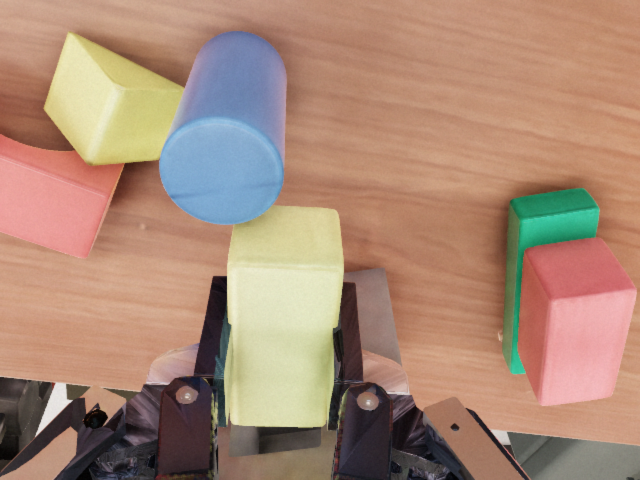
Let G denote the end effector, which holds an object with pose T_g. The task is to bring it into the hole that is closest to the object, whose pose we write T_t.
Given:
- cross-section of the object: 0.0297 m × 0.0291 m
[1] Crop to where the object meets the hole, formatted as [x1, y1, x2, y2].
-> [100, 90, 490, 480]
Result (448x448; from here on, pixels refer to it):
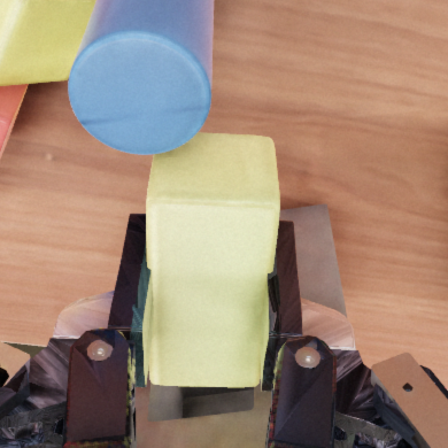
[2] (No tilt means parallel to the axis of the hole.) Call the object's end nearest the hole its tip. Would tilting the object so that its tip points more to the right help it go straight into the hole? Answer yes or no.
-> yes
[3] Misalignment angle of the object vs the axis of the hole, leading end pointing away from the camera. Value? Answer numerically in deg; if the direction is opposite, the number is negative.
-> -1
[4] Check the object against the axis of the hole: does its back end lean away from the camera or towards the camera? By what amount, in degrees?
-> 1° away
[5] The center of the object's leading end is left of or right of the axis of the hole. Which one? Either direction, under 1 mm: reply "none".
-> Right
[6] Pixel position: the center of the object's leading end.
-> (206,345)
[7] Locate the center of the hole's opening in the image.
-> (202,368)
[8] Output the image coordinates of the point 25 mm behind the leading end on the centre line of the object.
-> (209,279)
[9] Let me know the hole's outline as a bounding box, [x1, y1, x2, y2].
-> [146, 320, 254, 422]
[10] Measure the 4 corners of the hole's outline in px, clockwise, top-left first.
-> (156,332), (251,320), (254,410), (146,422)
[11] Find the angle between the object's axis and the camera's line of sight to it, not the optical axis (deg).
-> 42
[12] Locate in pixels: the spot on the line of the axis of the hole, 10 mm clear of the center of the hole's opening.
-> (194,347)
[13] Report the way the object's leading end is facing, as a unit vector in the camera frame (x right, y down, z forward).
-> [-0.07, 0.83, 0.55]
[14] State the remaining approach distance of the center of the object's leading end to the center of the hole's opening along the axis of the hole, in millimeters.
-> 9.7 mm
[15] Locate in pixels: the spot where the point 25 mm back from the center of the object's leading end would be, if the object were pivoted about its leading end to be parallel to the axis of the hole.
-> (186,286)
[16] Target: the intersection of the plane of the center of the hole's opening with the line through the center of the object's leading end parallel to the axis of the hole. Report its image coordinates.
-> (213,366)
